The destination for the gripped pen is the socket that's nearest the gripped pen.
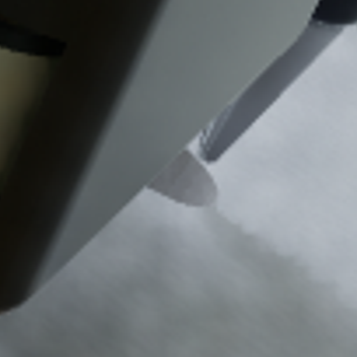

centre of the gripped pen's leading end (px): [205, 158]
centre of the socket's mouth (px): [143, 148]
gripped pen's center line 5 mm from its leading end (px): [229, 118]
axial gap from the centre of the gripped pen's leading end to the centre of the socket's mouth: 4.2 mm
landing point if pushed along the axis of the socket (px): [181, 192]
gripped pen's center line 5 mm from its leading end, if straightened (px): [233, 119]
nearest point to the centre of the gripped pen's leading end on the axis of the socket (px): [166, 116]
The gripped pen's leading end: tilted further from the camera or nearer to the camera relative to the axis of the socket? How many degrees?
further, 5.6°
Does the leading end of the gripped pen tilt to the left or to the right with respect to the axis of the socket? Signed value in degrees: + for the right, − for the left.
4.8
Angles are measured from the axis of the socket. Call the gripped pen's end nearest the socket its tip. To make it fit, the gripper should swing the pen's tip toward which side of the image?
Left
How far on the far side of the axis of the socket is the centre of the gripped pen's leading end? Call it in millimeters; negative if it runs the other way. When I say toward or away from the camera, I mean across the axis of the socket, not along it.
-4.0
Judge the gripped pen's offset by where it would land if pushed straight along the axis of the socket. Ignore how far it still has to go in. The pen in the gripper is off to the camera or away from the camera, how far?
To the camera, 4.0 mm.
